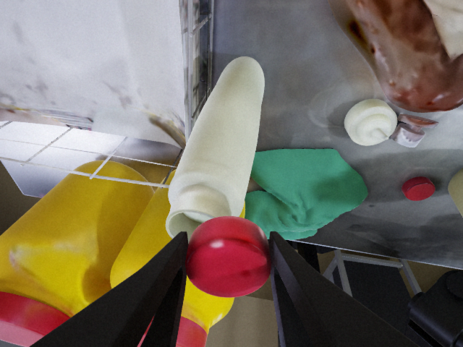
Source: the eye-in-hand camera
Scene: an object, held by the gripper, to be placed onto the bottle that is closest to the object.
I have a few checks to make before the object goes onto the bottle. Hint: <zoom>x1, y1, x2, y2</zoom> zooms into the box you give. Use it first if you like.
<zoom>110, 127, 330, 347</zoom>
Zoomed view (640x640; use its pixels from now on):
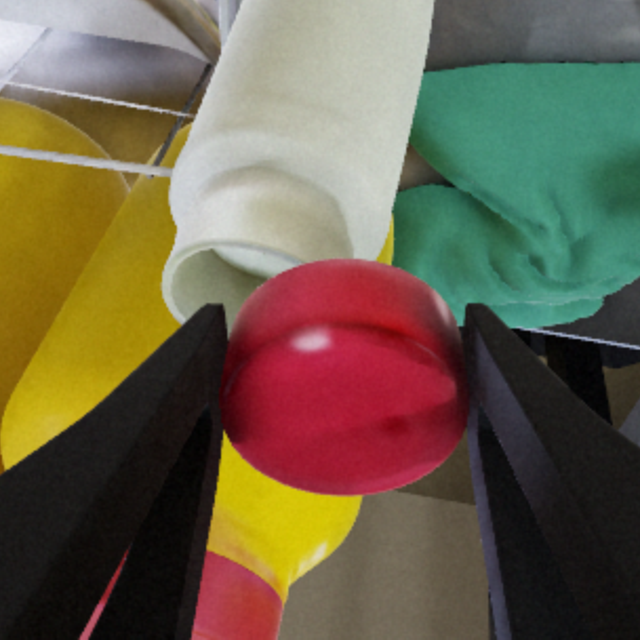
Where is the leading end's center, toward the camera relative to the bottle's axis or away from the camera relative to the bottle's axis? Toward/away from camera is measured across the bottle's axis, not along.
toward
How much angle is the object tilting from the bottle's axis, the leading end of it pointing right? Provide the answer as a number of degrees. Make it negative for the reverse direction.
-5
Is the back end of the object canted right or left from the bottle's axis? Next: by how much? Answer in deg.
right, 5°
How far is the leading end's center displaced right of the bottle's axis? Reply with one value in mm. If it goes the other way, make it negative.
18
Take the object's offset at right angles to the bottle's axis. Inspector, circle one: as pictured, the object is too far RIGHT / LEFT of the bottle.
Right
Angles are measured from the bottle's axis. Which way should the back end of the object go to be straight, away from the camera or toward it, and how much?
Away from the camera, 13 degrees.
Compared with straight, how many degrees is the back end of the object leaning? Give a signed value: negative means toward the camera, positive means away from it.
-13°
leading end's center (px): (345,350)
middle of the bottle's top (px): (249,304)
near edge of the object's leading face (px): (369,259)
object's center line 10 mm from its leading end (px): (344,398)
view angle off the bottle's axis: 55°
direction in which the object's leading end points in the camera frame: [0.00, -0.45, 0.89]
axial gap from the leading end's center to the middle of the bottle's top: 7 mm
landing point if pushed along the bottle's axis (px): (351,315)
